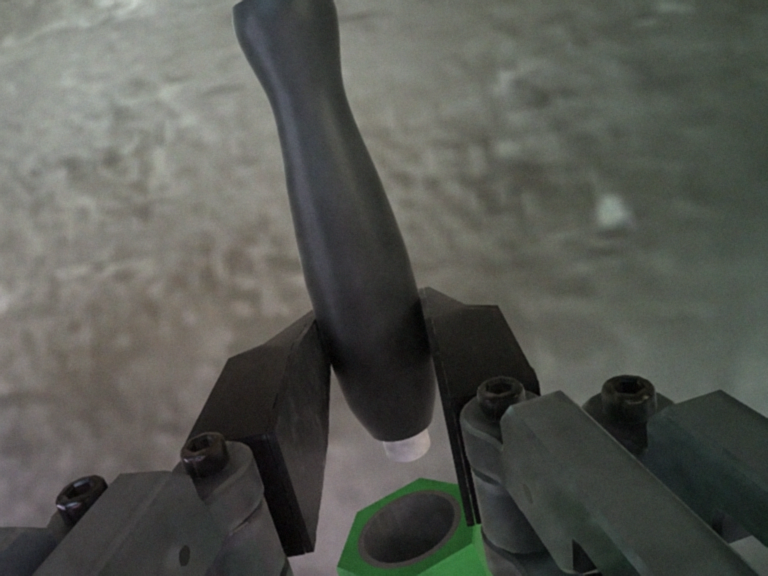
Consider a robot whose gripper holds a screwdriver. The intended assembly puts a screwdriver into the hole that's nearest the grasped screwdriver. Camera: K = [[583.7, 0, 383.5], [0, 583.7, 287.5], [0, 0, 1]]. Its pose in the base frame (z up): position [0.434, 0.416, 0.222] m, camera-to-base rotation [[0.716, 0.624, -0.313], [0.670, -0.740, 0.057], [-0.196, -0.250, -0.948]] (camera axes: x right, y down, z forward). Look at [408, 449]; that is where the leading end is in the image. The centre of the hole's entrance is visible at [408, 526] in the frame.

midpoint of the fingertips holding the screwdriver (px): [374, 308]
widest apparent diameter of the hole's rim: 98 px
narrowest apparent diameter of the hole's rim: 58 px
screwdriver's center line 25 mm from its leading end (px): [381, 352]
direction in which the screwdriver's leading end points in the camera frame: [0.25, 0.91, 0.32]
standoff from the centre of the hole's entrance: 17.9 mm
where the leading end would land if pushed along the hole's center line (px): [435, 513]
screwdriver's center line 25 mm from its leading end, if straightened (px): [367, 352]

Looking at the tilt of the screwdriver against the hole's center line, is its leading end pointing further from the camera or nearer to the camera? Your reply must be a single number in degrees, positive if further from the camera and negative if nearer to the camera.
+6.5

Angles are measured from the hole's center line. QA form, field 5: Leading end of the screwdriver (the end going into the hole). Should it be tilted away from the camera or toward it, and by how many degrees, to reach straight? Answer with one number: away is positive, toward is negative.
-6.5°

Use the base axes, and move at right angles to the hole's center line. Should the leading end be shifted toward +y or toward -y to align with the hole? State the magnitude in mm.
6.3 mm -y

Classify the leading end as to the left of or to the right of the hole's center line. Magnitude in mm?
7.0 mm right

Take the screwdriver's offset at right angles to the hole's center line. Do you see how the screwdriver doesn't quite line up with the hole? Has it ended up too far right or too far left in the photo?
It's ended up too far right.

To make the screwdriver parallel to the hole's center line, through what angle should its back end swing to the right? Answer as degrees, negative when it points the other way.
-5.8

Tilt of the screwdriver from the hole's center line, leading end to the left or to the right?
left

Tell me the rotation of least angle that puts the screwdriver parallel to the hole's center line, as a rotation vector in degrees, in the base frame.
[1, -6, 6]

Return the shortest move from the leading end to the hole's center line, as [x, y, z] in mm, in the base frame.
[-2.7, -6.3, 1.1]

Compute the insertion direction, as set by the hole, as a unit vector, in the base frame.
[0.76, -0.41, -0.51]
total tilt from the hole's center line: 8.7°
